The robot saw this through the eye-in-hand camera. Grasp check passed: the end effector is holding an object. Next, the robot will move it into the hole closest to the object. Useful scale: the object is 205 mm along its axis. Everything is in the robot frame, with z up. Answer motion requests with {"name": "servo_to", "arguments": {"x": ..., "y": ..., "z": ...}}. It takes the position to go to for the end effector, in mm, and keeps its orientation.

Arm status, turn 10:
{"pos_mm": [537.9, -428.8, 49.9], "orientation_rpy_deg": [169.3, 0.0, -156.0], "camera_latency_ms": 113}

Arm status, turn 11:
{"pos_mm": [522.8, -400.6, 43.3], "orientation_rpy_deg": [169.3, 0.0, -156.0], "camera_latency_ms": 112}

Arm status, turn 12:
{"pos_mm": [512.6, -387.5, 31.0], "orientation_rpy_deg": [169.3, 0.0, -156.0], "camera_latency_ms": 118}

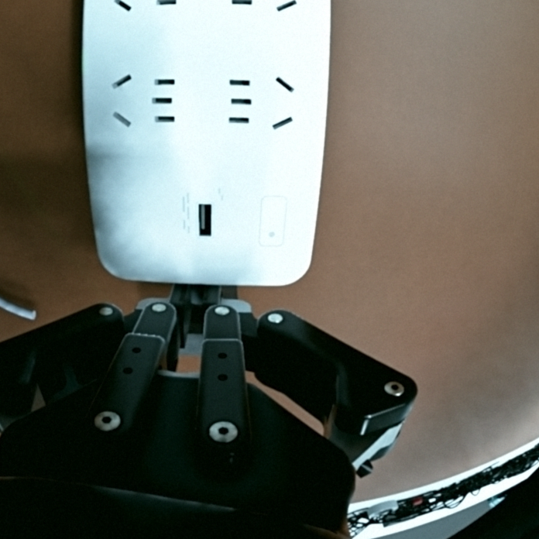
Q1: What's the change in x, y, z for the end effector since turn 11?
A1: [-10.2, 13.1, -12.3]
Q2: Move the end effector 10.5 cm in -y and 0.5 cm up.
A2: {"name": "servo_to", "arguments": {"x": 512.6, "y": -492.5, "z": 36.0}}
